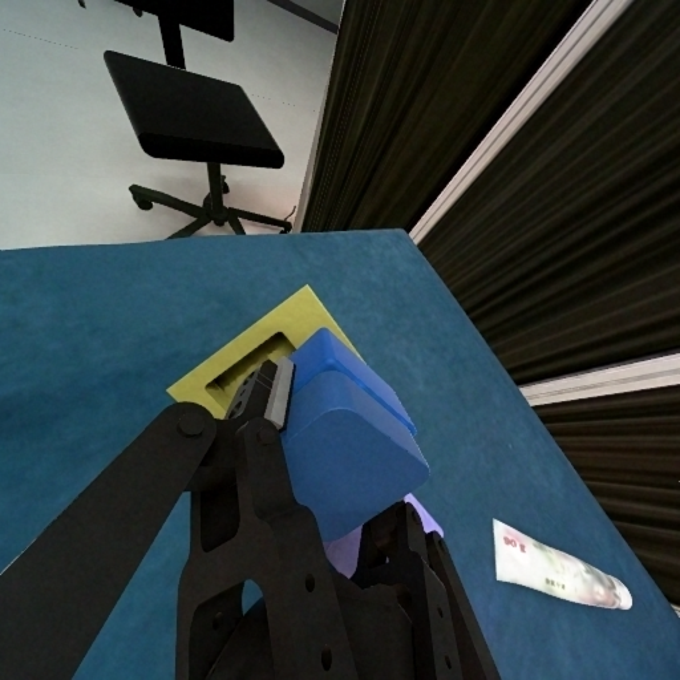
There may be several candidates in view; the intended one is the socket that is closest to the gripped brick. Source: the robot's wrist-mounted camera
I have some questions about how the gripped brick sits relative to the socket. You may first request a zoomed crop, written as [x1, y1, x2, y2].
[90, 180, 450, 540]
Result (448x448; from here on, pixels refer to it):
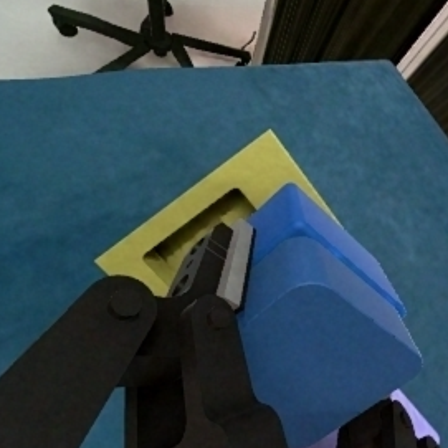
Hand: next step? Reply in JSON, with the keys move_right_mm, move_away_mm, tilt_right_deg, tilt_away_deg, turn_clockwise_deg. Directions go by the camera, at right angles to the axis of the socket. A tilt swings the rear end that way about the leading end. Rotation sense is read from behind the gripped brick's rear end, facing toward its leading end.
{"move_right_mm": -30.4, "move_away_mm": 18.4, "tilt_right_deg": -7, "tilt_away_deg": -14, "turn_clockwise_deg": 8}
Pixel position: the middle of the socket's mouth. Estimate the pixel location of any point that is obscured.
[227, 266]
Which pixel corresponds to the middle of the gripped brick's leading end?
[288, 268]
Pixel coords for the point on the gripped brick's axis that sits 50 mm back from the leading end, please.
[302, 375]
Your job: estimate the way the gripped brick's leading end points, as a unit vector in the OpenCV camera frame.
[-0.16, -0.43, 0.89]
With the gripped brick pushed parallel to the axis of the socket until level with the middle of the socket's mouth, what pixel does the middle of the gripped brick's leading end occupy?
[287, 247]
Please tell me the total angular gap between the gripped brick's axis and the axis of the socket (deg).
15°
